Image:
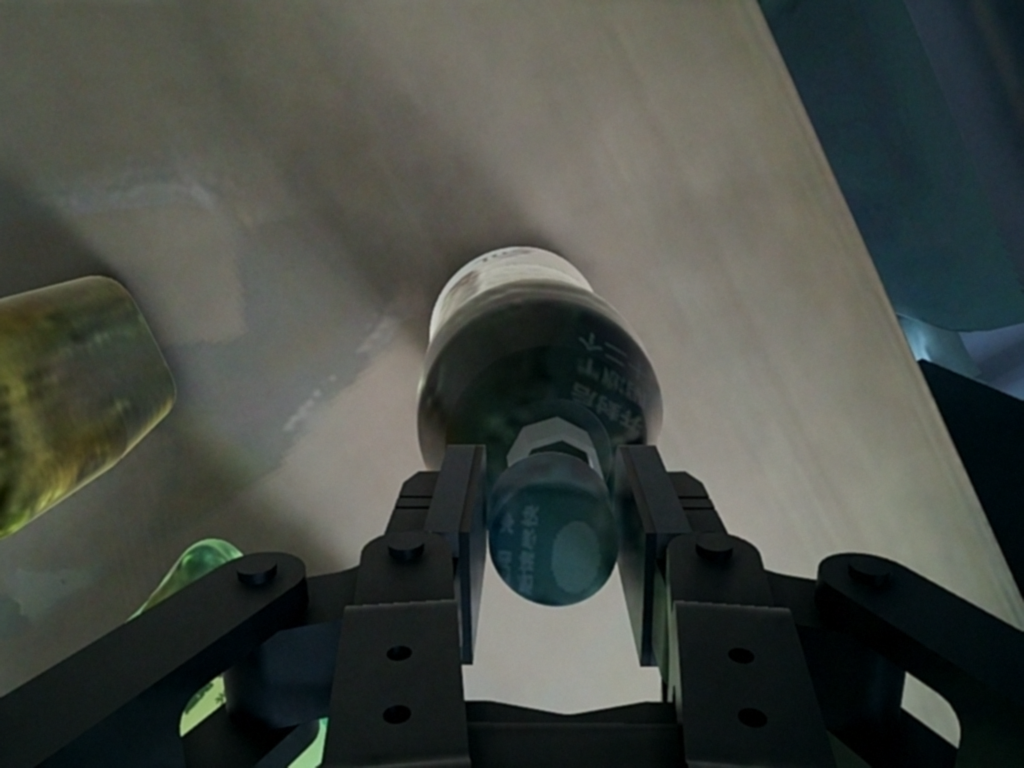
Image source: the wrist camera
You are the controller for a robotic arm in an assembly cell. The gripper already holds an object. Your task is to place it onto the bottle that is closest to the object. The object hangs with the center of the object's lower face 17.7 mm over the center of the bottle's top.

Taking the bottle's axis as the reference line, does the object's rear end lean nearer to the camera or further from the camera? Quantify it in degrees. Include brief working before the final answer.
If it were straight, the object would be seen about 23° from end-on
It's seen about 24° from end-on
Its rear end leans 24 - 23 = 1° further from the camera, so its leading end points nearer to the camera
=> further, 1°

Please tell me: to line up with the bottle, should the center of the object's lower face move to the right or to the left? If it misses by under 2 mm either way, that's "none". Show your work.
Leading end at [550, 512], bottle at [557, 478]
Gap along the axis ≈ 17.7 mm
Pushed straight on, it lands at [542, 479]
Its miss has a component of 14.4 px to the left
Scale that way ≈ 4.81 px/mm
Offset = 14.4 / 4.81 = 3.0 mm
=> right

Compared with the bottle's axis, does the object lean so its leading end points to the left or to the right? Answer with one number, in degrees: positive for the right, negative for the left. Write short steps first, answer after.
Leading end at [550, 512]
10 mm back along its center line: [552, 535]
If it were straight, that would be at [555, 534]
The difference has a component of 3.2 px to the left
At about 5.67 px/mm, that's 3.2 / 5.67 = 0.6 mm
Its rear end leans asin(0.6 / 10) = 3° that way, so its leading end points to the right
=> +3
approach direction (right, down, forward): [-0.05, -0.25, 0.97]
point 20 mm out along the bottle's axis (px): [568, 516]
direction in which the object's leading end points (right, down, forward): [0.00, -0.26, 0.97]
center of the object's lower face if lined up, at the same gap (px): [566, 511]
